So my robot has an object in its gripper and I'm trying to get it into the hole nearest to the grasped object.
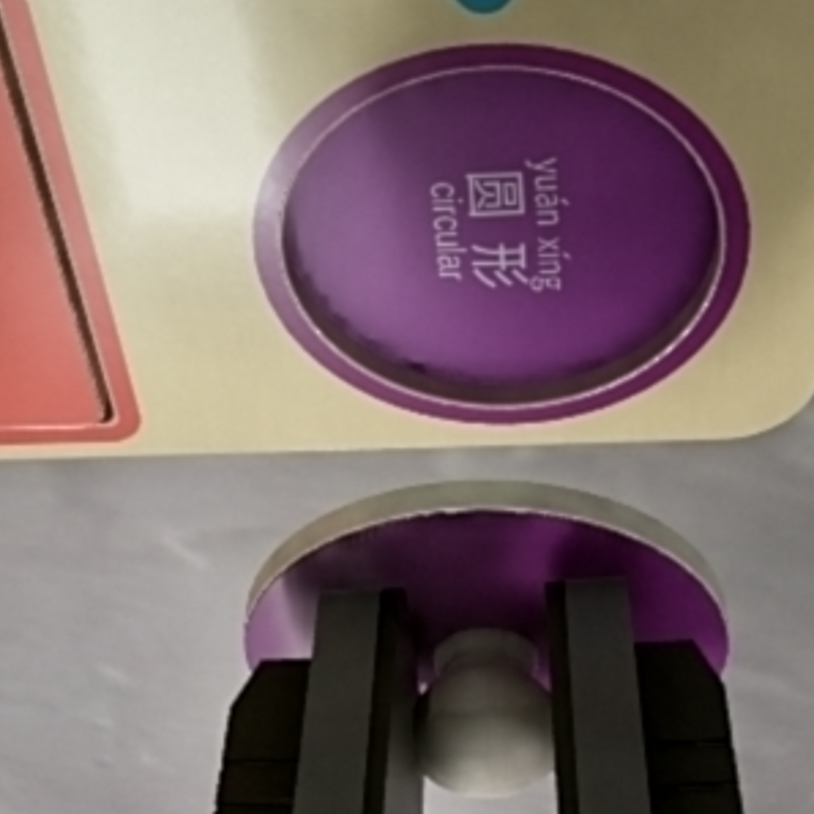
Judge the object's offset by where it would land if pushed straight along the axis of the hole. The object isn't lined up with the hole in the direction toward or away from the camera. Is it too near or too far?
Too far

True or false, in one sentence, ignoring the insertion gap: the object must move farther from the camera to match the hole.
False, it must not move farther from the camera.

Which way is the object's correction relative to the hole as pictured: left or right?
Right

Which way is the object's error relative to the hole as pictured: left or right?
Left

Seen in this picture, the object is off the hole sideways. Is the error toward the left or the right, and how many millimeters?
Toward the left, 1 mm

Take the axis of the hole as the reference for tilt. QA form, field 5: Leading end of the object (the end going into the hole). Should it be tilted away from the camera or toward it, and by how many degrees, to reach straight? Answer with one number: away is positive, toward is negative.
4°
